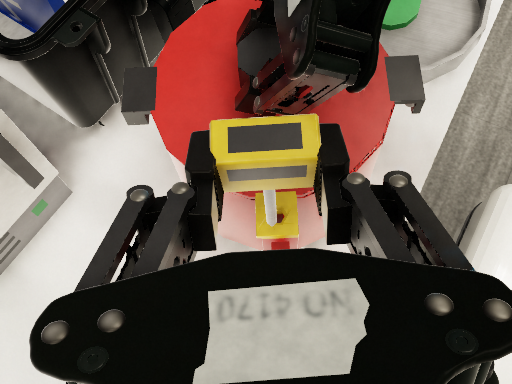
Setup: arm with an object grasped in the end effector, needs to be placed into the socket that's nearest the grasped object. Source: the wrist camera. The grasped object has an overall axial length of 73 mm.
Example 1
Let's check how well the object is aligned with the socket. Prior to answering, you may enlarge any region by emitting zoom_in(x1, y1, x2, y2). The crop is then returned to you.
zoom_in(240, 200, 340, 300)
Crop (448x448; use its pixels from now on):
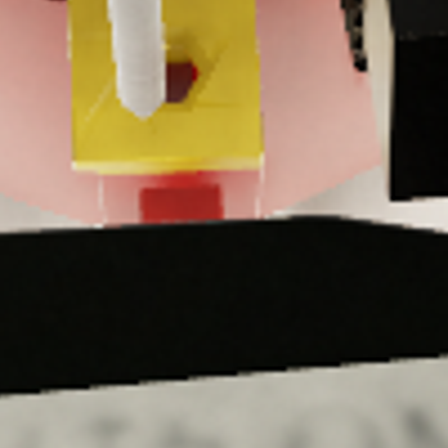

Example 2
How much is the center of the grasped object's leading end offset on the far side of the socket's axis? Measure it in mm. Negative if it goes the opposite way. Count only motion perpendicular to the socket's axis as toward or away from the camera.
-9.8

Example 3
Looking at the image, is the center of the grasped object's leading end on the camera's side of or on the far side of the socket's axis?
camera's side

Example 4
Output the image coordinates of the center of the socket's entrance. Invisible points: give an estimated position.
(164, 68)

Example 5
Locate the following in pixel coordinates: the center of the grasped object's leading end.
(144, 110)

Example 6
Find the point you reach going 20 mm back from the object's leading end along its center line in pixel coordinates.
(137, 30)

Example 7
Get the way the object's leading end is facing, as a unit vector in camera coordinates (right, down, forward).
[0.05, 0.37, 0.93]

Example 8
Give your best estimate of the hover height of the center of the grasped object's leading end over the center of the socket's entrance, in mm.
16.7 mm

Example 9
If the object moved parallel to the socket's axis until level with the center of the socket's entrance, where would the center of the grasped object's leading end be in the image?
(147, 168)

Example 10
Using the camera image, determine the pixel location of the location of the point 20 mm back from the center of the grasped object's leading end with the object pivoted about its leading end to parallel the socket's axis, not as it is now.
(139, 29)
